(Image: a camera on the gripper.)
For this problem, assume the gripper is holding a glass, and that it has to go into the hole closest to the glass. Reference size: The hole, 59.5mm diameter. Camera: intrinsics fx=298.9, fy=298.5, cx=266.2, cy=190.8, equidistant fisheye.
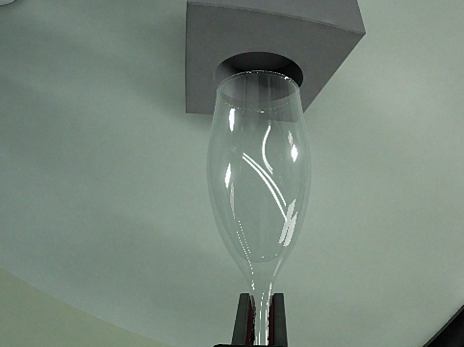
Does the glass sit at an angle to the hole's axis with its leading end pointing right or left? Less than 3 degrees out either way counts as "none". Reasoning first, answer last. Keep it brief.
Leading end at (258, 92)
50 mm back along its center line: (258, 172)
If it were straight, that would be at (257, 171)
The difference has a component of 0.8 px right
At about 1.85 px/mm, that's 0.8 / 1.85 = 0.4 mm
Its back end leans asin(0.4 / 50) = 0° that way
Answer: none
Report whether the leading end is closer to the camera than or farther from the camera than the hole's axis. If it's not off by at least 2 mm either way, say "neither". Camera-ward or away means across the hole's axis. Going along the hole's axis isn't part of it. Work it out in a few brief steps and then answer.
Leading end at (258, 92), hole at (258, 79)
Gap along the axis ≈ 17.8 mm
Pushed straight in, it lands at (258, 68)
Its miss has a component of 11.2 px closer to the camera
Scale that way ≈ 0.88 px/mm
Offset = 11.2 / 0.88 = 12.7 mm
Answer: closer
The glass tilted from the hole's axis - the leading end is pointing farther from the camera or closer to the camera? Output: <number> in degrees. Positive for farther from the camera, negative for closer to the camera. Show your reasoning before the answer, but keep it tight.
If it were straight, the glass would be seen about 58° from end-on
It's seen about 60° from end-on
Its back end leans 60 - 58 = 2° farther from the camera, so its leading end points closer to the camera
Answer: -2
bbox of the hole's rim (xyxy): [213, 51, 303, 102]
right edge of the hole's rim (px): (302, 80)
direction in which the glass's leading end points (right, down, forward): [-0.01, -0.98, 0.18]
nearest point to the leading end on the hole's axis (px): (258, 102)
